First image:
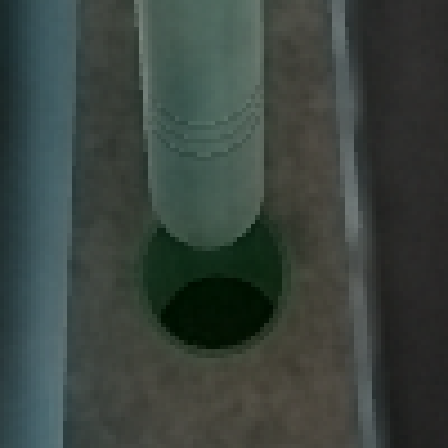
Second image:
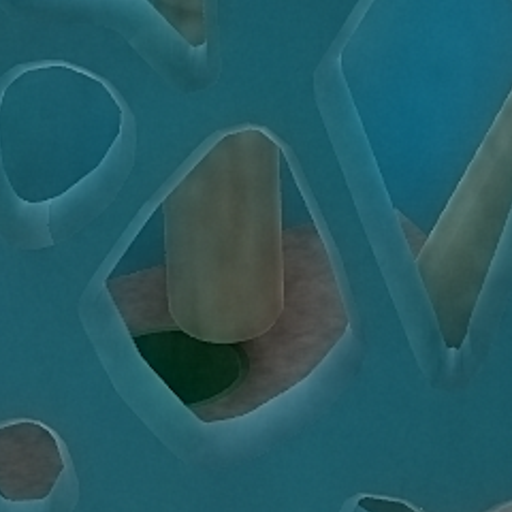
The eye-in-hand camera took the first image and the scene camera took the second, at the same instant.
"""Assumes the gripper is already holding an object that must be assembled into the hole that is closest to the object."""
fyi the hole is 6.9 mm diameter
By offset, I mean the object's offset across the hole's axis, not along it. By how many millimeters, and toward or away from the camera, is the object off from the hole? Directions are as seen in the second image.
1.9 mm away from the camera.
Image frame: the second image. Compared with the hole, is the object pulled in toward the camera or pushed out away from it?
Pushed out
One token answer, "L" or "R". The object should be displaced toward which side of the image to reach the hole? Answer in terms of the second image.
L
